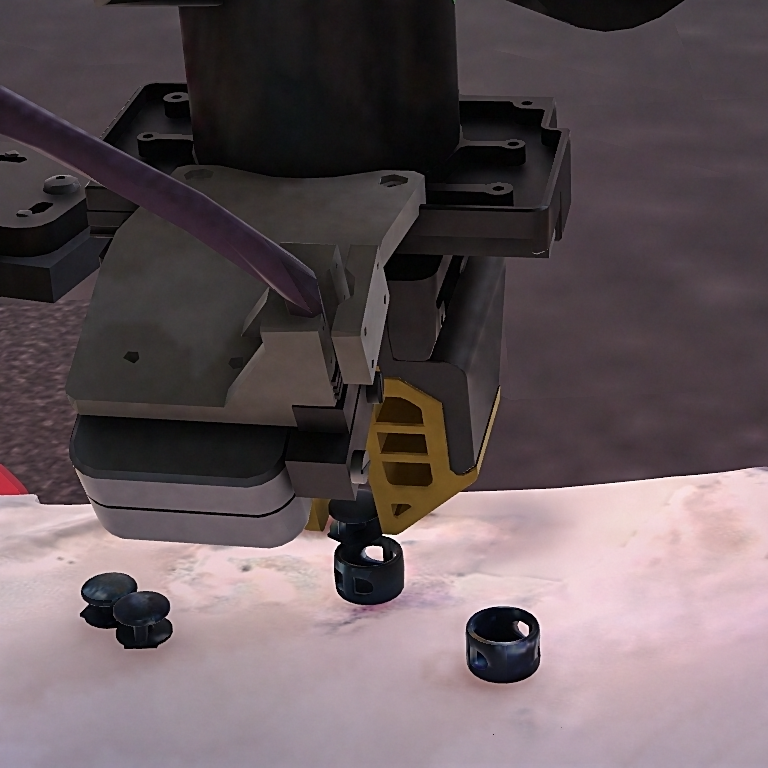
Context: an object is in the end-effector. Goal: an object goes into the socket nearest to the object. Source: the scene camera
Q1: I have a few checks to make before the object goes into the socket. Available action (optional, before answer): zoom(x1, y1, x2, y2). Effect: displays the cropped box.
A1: zoom(300, 450, 440, 590)
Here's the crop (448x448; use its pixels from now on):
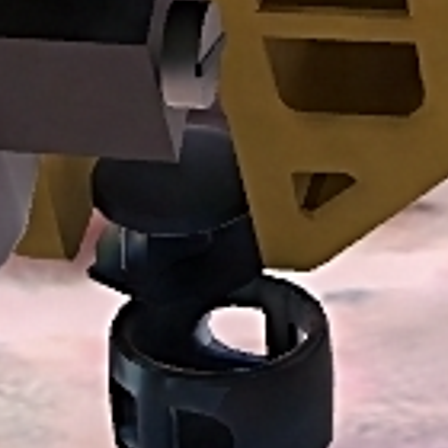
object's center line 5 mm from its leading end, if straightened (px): (180,197)
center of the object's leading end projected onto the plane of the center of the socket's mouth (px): (184,273)
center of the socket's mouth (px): (218,322)
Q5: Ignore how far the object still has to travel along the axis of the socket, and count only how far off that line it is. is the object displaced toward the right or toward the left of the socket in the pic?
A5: toward the left
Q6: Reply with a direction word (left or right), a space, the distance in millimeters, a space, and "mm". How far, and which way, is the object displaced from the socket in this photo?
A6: left 2.3 mm
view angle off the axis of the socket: 59 degrees
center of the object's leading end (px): (183,256)
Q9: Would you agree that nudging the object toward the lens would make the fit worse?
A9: No
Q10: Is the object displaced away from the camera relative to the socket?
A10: Yes
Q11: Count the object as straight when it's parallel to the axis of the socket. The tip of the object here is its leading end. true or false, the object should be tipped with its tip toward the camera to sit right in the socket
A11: true
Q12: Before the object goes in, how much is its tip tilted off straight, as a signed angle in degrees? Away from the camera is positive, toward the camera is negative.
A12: +4°
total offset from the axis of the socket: 7.7 mm
